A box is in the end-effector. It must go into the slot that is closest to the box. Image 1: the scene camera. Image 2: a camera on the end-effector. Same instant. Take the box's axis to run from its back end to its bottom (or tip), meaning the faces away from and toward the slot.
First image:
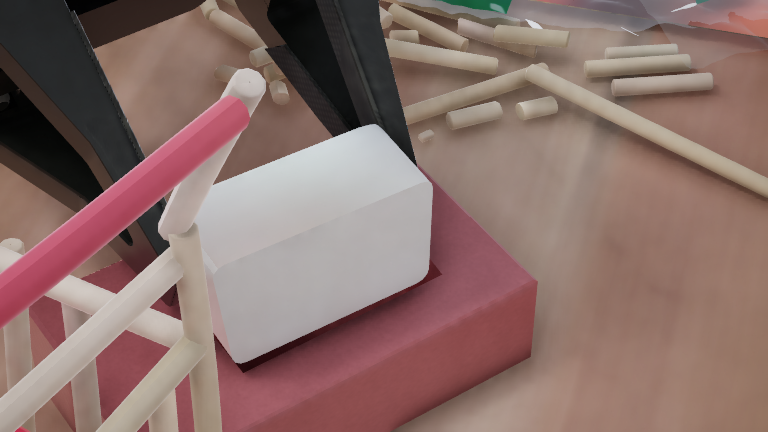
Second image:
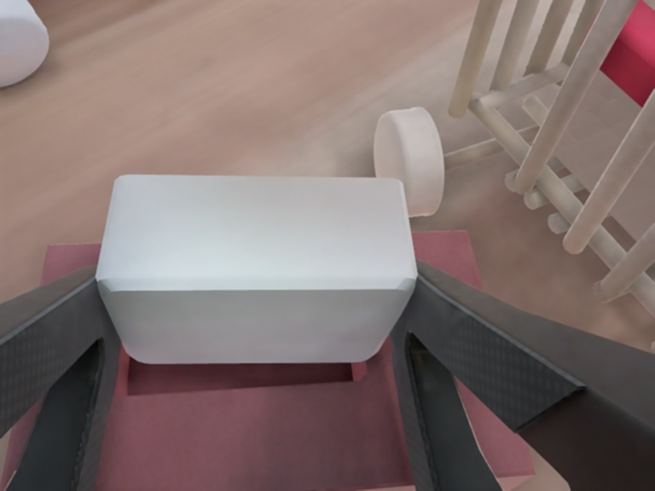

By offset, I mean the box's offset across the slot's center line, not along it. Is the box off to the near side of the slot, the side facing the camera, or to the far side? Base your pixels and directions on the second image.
far

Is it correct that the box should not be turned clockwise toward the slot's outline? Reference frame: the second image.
Yes

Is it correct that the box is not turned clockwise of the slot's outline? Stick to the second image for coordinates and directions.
No

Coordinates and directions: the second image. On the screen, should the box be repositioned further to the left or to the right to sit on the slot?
It should be repositioned further to the left.
